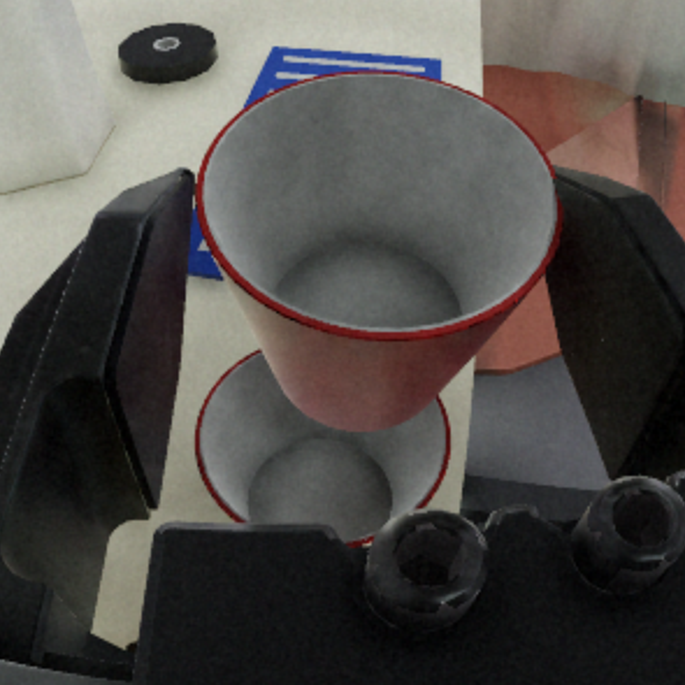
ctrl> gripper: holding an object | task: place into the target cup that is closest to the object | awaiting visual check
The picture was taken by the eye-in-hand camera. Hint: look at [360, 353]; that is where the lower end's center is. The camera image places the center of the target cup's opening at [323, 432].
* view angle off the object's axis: 30.1°
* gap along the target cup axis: 15.7 mm
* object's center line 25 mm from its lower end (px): [370, 281]
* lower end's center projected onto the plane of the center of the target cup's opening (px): [356, 394]
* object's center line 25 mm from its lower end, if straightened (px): [368, 269]
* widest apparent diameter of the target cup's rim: 240 px
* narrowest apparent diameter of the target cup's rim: 201 px

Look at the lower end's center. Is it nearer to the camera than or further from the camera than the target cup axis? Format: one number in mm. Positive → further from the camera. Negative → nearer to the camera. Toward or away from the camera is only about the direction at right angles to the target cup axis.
10.2
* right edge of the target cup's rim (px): [443, 436]

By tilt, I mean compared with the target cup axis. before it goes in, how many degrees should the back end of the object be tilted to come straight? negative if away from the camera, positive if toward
-6.3°

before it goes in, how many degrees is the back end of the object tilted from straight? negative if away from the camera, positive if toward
+6.3°
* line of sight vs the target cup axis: 29.3°
